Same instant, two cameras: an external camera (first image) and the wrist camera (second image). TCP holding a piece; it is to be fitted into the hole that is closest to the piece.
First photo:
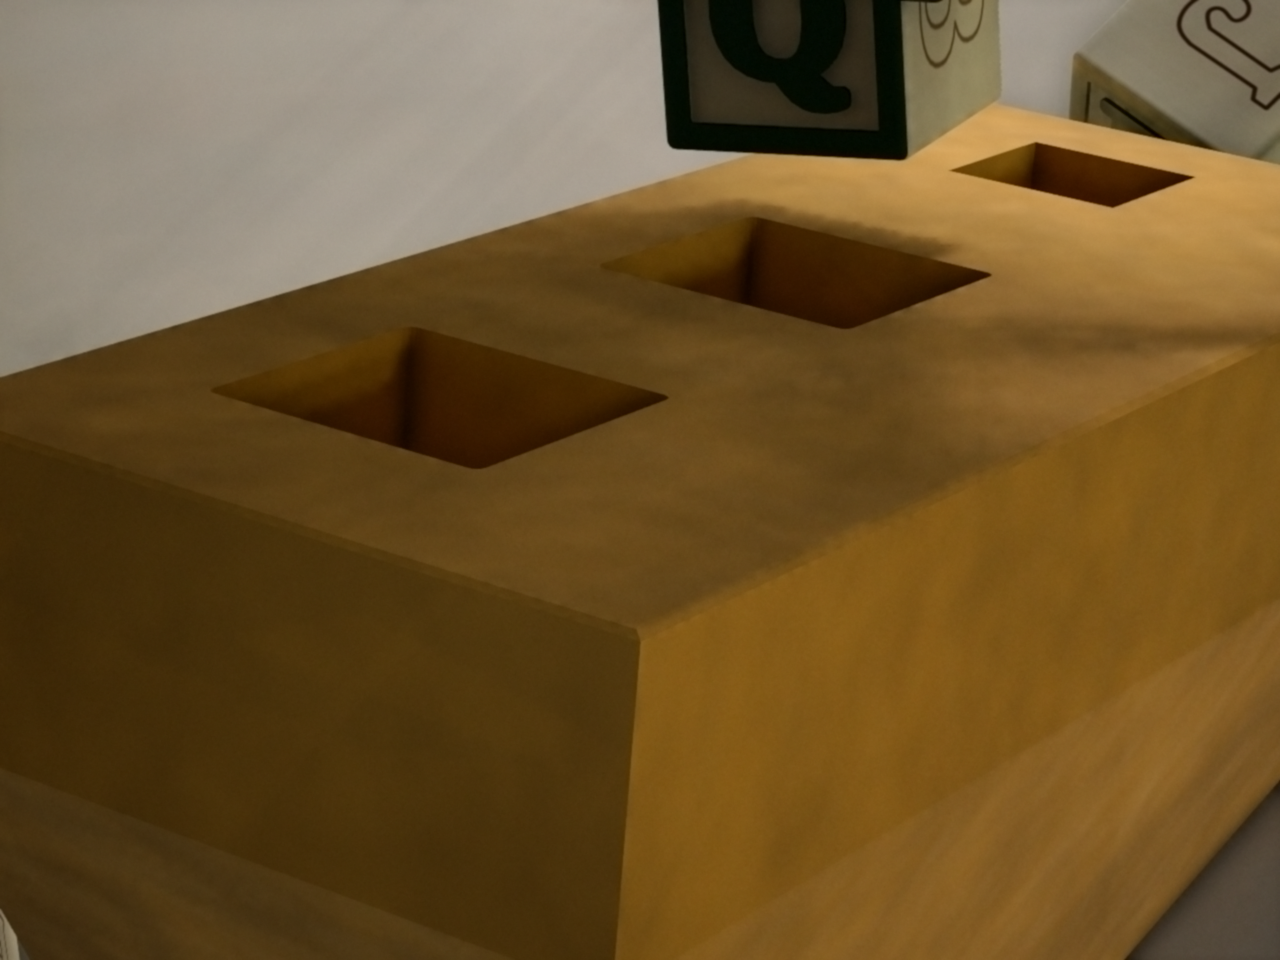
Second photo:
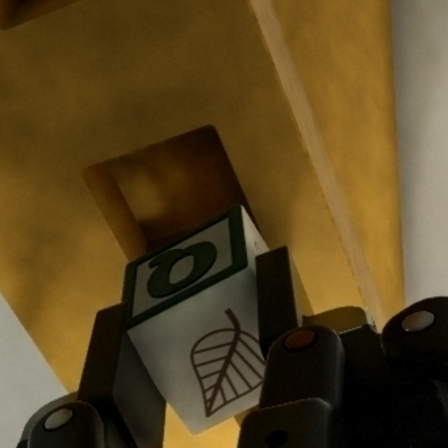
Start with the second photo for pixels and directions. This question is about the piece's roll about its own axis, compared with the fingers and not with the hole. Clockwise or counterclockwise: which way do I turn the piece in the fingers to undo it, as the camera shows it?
clockwise

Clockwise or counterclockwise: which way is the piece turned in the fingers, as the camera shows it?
counterclockwise

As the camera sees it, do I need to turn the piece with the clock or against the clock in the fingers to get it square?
with

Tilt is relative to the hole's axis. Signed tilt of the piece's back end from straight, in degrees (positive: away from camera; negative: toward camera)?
-7°

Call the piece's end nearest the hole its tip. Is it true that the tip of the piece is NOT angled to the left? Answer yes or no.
no

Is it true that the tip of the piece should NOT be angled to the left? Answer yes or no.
yes

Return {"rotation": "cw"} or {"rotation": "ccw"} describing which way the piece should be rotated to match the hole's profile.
{"rotation": "cw"}

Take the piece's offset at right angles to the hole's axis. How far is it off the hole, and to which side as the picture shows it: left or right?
11.6 mm to the right

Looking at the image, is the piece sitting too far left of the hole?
No

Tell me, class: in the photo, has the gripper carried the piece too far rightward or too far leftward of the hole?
It has carried it too far rightward.

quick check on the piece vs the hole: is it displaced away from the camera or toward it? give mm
away from the camera, 10.4 mm

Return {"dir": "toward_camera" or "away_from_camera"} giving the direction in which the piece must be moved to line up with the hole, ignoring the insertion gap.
{"dir": "toward_camera"}

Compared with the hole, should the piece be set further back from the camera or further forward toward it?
Further forward
